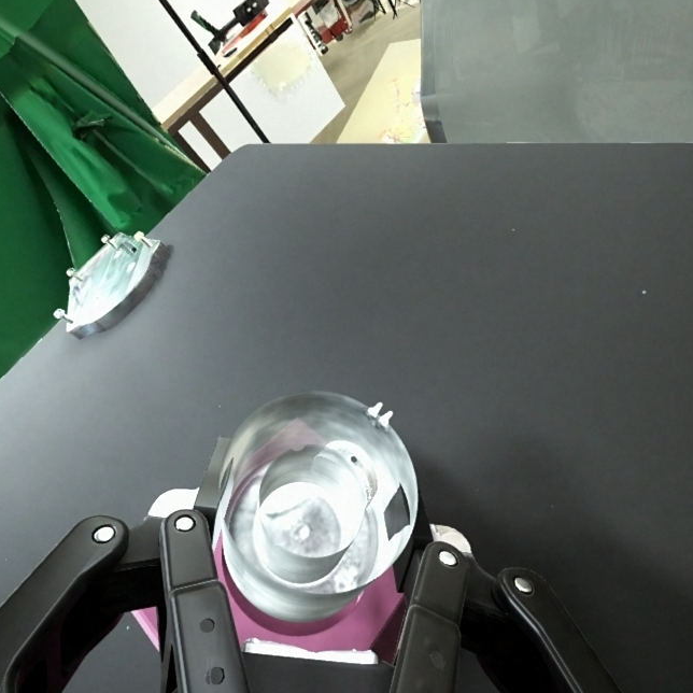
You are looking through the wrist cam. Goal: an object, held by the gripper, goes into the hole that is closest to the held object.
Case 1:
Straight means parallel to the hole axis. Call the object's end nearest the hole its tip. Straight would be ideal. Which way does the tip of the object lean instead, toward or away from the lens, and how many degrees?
Away from the lens, 6°
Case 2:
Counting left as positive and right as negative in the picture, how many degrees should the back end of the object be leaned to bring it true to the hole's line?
2°
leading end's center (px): (301,529)
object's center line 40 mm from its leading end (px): (316,488)
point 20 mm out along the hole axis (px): (303,522)
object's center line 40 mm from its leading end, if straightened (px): (315,474)
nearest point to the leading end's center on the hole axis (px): (301,530)
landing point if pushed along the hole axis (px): (297,544)
